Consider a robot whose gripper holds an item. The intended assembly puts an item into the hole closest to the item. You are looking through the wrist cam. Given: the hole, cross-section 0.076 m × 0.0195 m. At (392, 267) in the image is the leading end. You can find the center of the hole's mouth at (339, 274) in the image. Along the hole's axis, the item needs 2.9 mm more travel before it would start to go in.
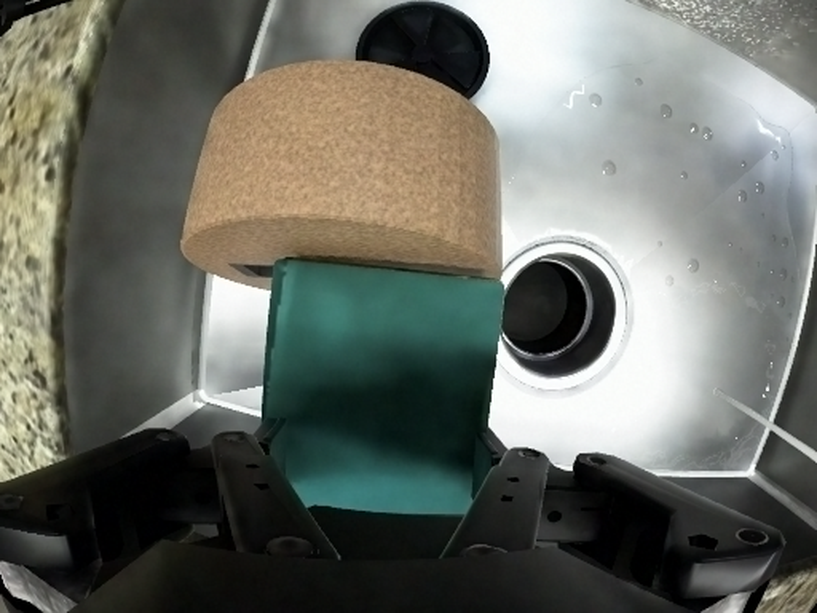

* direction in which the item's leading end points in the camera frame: [0.10, -0.99, 0.01]
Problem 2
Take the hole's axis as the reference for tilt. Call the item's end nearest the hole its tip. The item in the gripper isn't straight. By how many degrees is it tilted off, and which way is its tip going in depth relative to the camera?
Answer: 9°, tip toward the camera
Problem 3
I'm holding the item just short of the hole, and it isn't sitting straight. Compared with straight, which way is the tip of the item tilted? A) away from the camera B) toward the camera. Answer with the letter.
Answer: B
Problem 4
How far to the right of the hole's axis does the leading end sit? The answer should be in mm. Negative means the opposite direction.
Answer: +18.6
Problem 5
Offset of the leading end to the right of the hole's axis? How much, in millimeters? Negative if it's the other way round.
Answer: +18.6
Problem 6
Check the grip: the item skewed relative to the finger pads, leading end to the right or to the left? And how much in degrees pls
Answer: 2° right
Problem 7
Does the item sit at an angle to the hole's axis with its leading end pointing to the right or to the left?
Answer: right
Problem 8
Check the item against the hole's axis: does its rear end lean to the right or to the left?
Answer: left
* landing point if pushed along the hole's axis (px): (392, 259)
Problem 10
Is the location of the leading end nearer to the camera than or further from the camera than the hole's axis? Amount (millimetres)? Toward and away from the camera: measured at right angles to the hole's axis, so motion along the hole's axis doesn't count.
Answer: Can't tell exactly from this view: probably between 32.0 mm nearer and 20.0 mm nearer. I'd look again from closer, or from another side.
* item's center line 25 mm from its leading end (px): (384, 343)
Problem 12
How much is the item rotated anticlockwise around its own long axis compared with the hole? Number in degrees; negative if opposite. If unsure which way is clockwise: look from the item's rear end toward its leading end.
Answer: -1
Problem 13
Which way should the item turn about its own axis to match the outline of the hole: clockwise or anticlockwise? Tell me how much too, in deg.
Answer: 1° anticlockwise
